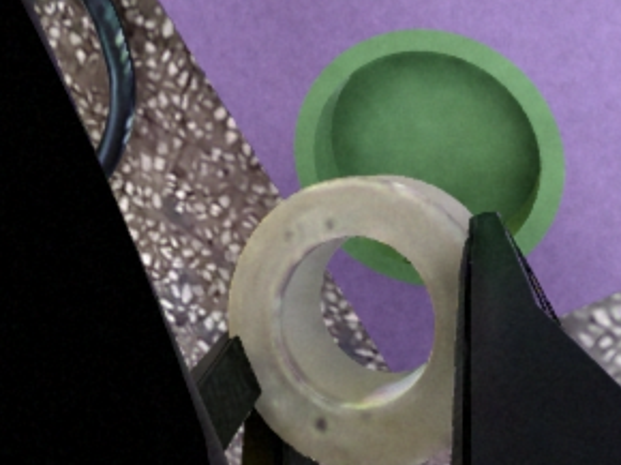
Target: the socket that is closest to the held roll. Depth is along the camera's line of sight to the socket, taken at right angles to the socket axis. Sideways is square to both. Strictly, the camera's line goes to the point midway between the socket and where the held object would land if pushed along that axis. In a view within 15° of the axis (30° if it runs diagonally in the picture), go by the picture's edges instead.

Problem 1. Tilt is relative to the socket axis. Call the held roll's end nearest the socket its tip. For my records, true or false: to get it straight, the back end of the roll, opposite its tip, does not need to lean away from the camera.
False
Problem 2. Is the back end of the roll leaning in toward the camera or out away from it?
toward
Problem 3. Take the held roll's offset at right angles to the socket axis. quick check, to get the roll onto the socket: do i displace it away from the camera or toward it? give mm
toward the camera, 17.1 mm
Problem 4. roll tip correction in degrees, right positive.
-10
